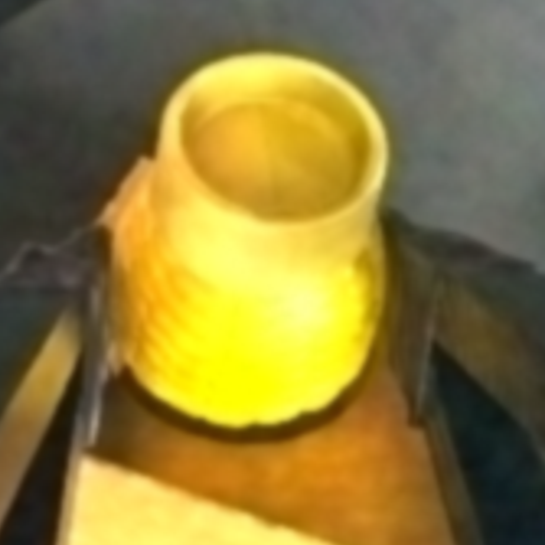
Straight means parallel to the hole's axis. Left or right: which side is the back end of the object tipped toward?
Right
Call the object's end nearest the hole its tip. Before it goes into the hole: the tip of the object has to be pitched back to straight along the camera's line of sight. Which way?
Toward the lens
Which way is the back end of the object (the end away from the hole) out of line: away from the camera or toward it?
Toward it
